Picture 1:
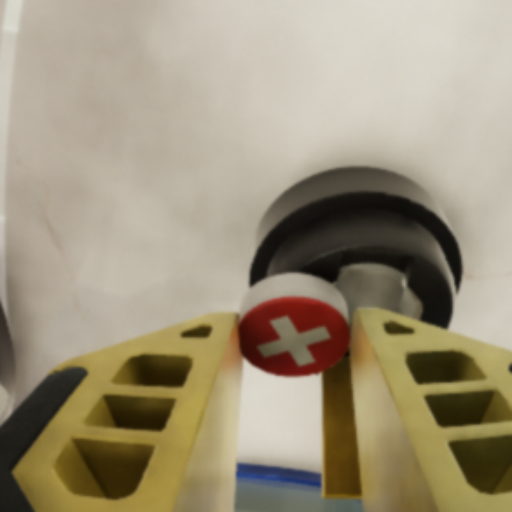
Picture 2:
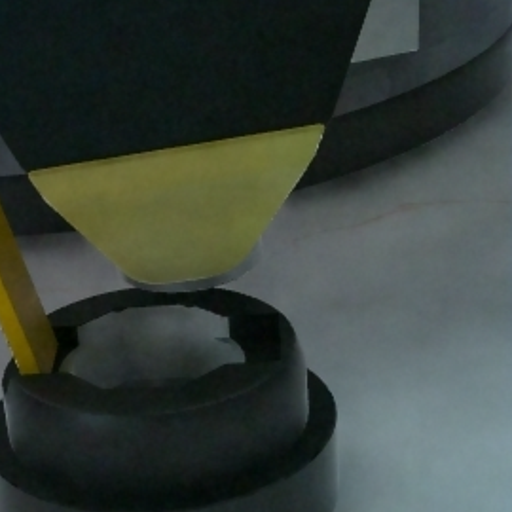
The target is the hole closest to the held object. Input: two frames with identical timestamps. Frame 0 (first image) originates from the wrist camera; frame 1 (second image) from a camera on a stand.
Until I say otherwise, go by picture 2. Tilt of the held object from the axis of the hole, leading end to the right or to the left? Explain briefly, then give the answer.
Leading end at [189, 261]
10 mm back along its center line: [182, 200]
If it were straight, that would be at [184, 199]
The difference has a component of 2.0 px to the left
At about 6.84 px/mm, that's 2.0 / 6.84 = 0.3 mm
Its rear end leans asin(0.3 / 10) = 2° that way, so its leading end points to the right
So: right
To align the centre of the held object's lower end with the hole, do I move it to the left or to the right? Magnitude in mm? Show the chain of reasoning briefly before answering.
Leading end at [189, 261], hole at [161, 342]
Gap along the axis ≈ 5.4 mm
Pushed straight in, it lands at [191, 293]
Its miss has a component of 33.9 px to the right
Scale that way ≈ 6.8 px/mm
Offset = 33.9 / 6.8 = 5.0 mm
So: 5.0 mm left
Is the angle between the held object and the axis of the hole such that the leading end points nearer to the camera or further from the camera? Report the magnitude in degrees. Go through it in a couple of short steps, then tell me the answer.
If it were straight, the held object would be seen about 67° from end-on
It's seen about 66° from end-on
Its rear end leans 67 - 66 = 1° nearer to the camera, so its leading end points further from the camera
So: 1° further
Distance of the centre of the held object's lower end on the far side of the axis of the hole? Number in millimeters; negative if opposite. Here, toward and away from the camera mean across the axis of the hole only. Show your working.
Picture 2: leading end at [189, 261], hole at [161, 342]
Picture 1: leading end at [292, 313], hole at [364, 315]
Let g be the gap along the axis, d the offset away from picture 2's camera, and s the offset to the right in picture 2
s ≈ 5.0 mm
In picture 2 it looks 11.8 mm out along the axis: 0.89 g + 0.45 d - 0.01 s = 11.8
In picture 1 it looks -14.2 mm across the axis (right is positive): -0.97 d + 0.23 s = -14.2
Solving: g = 5.3 mm, d = 15.8 mm
So: +15.8
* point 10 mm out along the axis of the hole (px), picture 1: [369, 347]
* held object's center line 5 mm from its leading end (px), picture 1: [293, 331]
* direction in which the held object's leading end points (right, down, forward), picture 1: [-0.03, -0.54, 0.84]
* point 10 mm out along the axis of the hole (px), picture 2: [155, 279]
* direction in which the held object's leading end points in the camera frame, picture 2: [0.18, 0.86, 0.47]
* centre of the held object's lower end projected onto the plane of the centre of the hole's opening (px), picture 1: [292, 296]
